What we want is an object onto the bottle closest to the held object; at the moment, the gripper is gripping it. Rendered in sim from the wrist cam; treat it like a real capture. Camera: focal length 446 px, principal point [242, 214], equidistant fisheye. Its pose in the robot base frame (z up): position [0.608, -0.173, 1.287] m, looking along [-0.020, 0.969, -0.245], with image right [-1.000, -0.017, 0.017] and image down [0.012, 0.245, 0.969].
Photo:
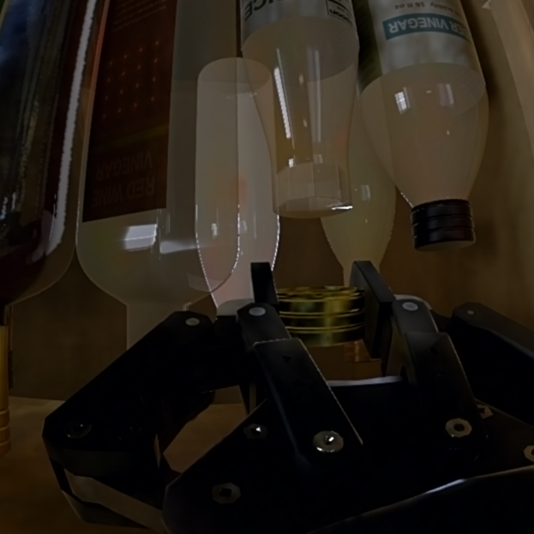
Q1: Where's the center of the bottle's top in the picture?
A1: [312, 208]

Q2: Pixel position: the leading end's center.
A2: [316, 289]

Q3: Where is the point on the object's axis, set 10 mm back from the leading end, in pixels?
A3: [317, 317]

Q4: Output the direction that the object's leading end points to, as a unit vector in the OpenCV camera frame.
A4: [-0.02, -0.99, 0.11]

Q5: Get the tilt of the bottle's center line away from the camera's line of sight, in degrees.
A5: 75

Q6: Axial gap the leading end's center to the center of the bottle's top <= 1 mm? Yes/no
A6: no

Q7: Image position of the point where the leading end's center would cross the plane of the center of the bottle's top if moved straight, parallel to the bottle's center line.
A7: [312, 198]

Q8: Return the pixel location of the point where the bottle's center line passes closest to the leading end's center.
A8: [316, 292]

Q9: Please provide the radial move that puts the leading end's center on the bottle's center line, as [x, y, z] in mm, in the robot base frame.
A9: [-2.6, 14.6, 0.0]

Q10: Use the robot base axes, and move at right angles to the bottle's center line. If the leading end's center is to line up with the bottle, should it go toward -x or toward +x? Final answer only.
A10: -x

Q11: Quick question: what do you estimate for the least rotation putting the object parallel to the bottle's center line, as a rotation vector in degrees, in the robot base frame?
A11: [8, 0, 0]

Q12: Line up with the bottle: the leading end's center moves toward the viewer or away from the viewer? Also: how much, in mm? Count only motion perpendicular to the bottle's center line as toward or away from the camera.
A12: 14.8 mm away

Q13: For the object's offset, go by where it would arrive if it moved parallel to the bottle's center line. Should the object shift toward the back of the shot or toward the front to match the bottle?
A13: Toward the back

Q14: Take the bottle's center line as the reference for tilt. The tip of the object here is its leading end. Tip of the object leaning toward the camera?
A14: Yes

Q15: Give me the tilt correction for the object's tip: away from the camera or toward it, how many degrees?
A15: Away from the camera, 8°
